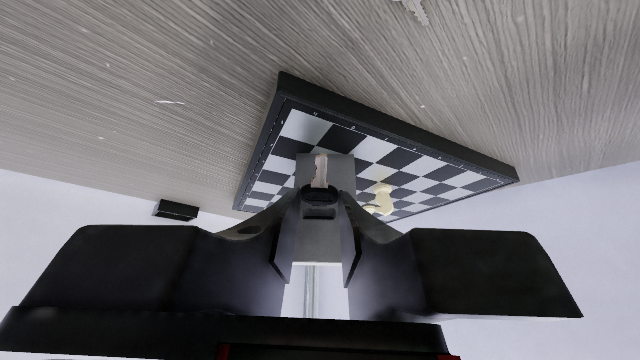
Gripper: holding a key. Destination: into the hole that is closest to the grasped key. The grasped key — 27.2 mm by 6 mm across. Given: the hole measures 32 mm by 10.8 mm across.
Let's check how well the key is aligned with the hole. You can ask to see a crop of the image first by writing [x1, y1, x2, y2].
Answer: [280, 130, 400, 250]
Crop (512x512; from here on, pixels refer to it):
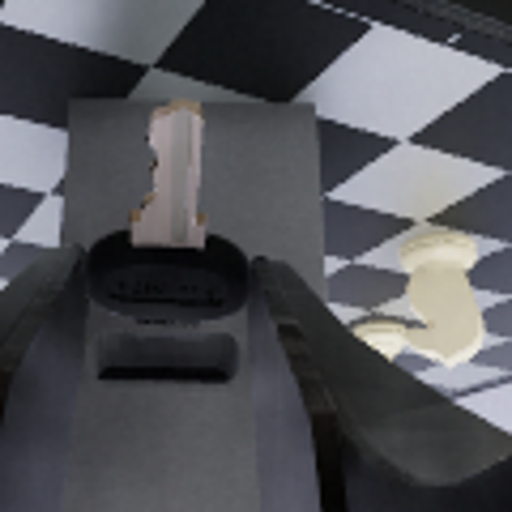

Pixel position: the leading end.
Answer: x=166, y=310

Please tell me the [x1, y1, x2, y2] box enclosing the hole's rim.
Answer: [84, 329, 240, 383]

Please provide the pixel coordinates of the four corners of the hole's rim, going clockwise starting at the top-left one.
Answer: x=87, y=329, x=239, y=332, x=240, y=383, x=84, y=379

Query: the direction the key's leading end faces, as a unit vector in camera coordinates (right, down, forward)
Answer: [-0.01, 0.46, 0.89]

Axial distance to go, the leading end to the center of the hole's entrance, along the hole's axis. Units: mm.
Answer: Unclear at this size: roughly 17 to 37 mm. A closer look would help.

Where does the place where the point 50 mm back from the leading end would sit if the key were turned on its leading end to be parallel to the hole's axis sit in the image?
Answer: x=169, y=175

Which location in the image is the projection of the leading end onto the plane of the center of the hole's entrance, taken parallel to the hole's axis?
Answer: x=165, y=365

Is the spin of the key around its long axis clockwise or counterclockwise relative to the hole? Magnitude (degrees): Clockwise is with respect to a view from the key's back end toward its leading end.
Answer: Clockwise, 2 degrees

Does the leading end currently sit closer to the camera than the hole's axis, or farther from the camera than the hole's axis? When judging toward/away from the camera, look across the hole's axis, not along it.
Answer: Closer

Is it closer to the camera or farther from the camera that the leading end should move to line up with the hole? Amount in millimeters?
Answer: Farther, 1.9 mm

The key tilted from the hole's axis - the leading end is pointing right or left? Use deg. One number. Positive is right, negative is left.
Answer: 0

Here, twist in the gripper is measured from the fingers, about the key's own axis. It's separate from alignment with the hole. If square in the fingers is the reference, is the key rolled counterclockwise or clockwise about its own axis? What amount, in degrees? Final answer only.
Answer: Clockwise, 2 degrees

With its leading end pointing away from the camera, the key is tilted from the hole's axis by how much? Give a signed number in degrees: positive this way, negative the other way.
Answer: -1
